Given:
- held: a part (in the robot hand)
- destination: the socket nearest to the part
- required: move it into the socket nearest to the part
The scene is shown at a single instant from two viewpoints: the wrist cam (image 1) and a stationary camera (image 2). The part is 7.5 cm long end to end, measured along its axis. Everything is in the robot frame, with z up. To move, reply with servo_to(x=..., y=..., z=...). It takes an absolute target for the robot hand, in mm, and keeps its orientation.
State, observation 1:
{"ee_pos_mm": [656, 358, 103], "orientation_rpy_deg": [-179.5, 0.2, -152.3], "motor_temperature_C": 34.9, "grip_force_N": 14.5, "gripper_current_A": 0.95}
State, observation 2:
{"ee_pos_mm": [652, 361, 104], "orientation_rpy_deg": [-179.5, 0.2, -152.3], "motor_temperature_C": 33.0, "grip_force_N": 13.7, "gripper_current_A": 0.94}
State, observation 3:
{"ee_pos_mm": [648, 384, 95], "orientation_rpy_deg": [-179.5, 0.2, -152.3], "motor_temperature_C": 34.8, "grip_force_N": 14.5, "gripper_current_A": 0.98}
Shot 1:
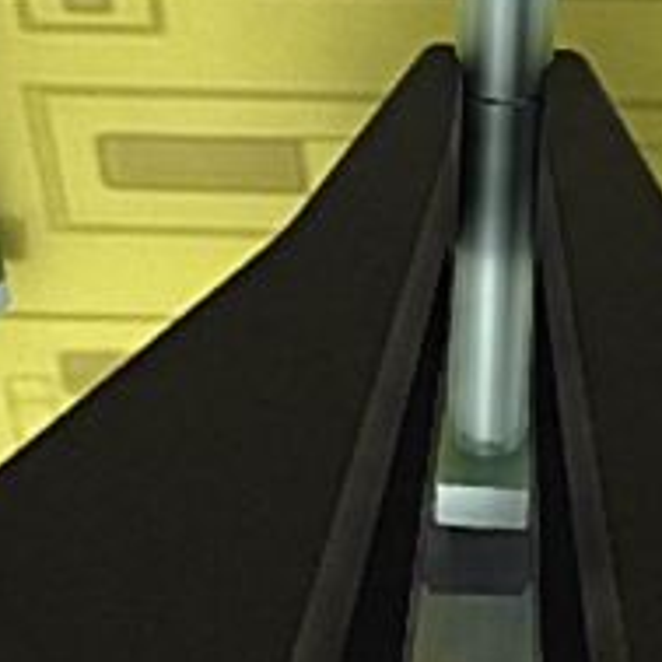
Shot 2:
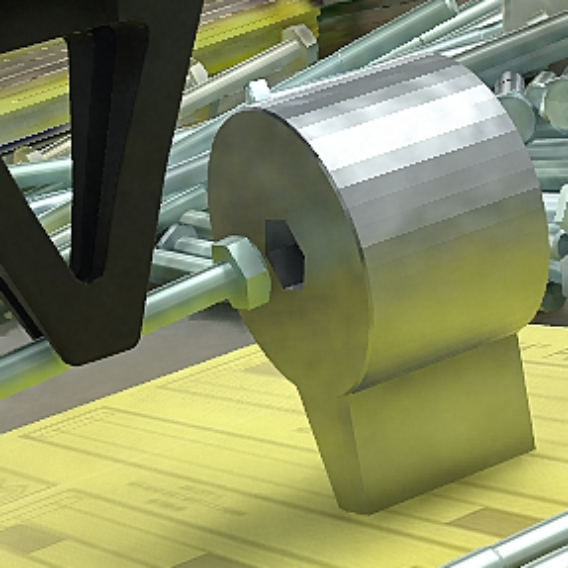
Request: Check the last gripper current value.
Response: 0.98 A
